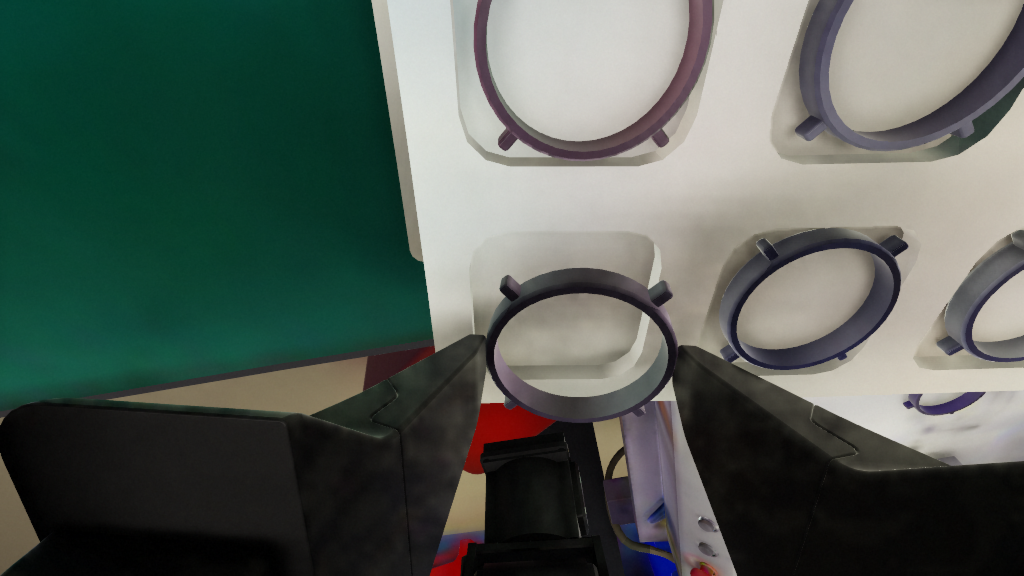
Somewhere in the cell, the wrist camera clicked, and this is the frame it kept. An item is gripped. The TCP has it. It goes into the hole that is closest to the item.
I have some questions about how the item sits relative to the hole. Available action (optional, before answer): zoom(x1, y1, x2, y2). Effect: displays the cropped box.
zoom(410, 110, 850, 550)
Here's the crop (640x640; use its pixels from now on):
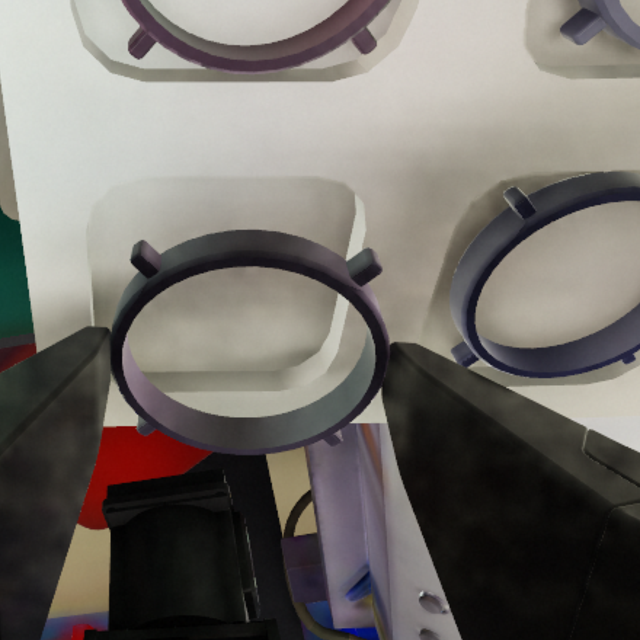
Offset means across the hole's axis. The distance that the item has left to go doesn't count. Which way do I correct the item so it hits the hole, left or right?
left
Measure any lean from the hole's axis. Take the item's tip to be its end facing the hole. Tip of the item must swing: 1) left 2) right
1
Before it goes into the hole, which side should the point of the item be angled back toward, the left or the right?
It should be angled back toward the left.
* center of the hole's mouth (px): [221, 295]
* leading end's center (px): [244, 337]
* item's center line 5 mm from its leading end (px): [245, 357]
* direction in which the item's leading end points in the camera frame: [0.08, -0.58, 0.81]
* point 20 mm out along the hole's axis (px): [234, 368]
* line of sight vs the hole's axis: 38.4°
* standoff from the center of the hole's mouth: 0.0132 m
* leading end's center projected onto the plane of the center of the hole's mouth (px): [234, 291]
